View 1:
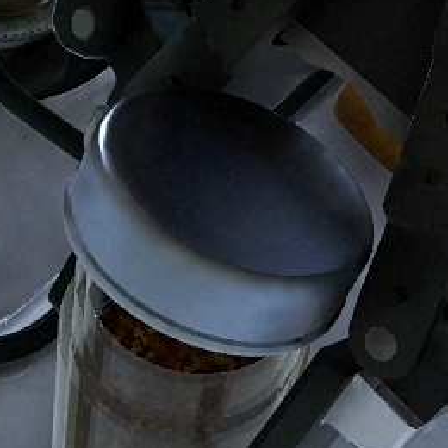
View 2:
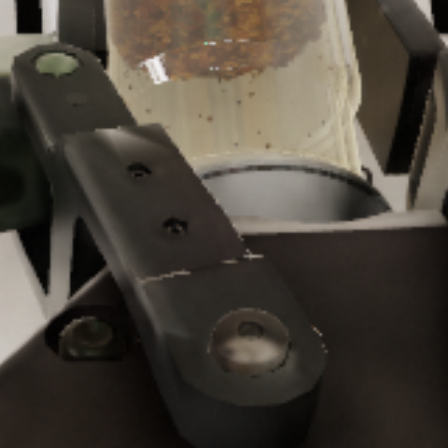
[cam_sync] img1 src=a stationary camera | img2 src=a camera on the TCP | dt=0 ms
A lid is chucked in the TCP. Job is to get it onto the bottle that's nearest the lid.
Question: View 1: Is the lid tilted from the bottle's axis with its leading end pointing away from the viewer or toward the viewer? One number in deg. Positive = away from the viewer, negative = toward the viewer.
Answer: -15.5
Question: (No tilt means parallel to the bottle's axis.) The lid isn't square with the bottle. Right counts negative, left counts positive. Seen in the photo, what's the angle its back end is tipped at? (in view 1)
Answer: -11.6°
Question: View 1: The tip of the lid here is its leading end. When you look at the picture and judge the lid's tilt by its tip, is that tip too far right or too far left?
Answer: The tip is too far left.
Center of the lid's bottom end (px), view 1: (208, 242)
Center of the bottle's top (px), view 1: (198, 274)
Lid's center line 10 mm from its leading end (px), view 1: (232, 194)
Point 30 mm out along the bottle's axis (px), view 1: (224, 155)
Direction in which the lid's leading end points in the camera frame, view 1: [-0.41, 0.75, 0.52]
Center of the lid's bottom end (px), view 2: (243, 262)
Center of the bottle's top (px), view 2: (235, 203)
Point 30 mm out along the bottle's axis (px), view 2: (251, 396)
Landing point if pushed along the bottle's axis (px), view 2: (238, 203)
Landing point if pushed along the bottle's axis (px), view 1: (200, 276)
